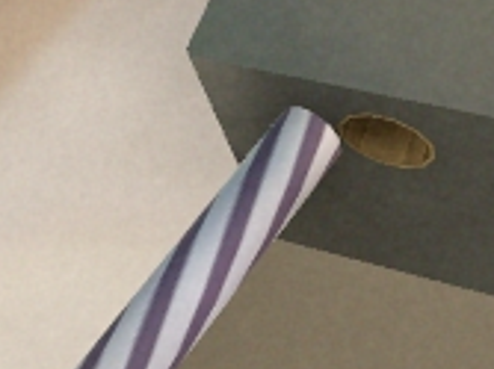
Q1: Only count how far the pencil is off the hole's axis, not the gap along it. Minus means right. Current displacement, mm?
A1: 7.6 mm
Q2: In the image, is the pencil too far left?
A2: Yes
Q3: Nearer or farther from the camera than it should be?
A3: nearer
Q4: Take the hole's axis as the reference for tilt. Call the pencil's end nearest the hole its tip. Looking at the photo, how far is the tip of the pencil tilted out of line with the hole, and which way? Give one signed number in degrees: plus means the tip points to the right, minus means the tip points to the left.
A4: 15.5°
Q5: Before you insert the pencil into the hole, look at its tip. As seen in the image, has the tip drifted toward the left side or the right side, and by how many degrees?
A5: The right side, 15.5 degrees
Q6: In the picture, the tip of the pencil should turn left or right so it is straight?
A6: left
